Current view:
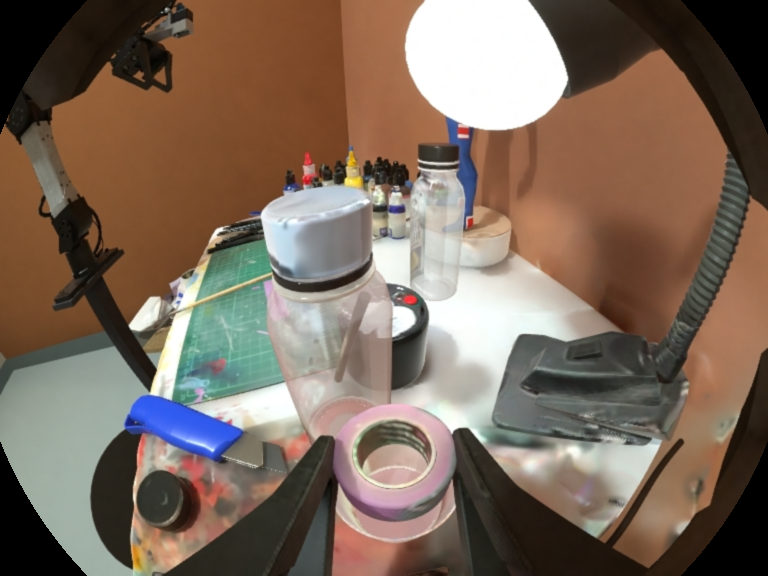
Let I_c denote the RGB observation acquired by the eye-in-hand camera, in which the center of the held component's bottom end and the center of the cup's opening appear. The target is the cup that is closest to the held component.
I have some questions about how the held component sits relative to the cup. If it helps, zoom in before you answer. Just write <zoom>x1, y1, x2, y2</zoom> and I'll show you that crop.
<zoom>260, 306, 530, 576</zoom>
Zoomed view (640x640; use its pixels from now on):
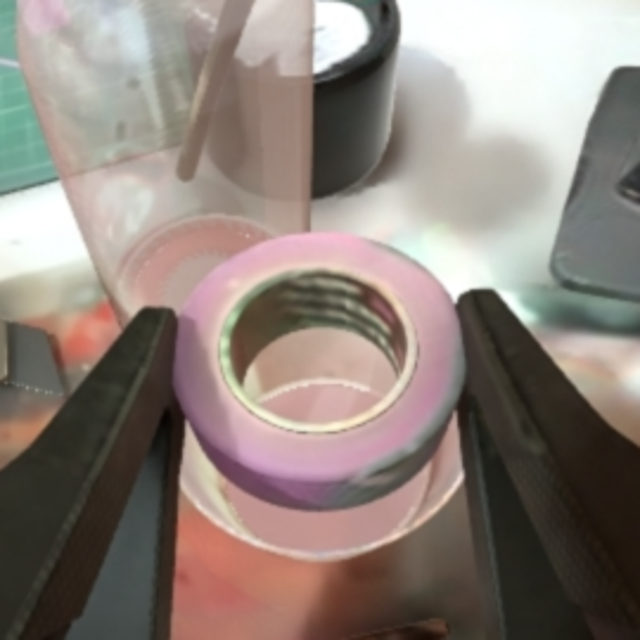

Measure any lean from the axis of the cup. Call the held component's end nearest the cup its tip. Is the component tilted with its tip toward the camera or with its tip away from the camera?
It's tilted 5° with its tip toward the camera.

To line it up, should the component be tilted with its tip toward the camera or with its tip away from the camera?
Tilt it 5° with its tip away from the camera.

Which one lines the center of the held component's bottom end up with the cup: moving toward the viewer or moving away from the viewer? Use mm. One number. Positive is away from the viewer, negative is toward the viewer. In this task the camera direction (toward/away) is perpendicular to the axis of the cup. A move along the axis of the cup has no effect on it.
-0.3
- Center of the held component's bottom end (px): (320, 391)
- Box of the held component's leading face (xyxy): [188, 287, 452, 511]
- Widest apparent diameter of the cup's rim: 316 px
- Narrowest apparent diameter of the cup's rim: 276 px
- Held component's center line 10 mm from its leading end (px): (319, 365)
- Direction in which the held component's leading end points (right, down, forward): [0.05, 0.87, 0.49]
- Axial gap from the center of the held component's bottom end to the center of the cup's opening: 5.6 mm
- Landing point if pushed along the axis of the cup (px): (320, 401)
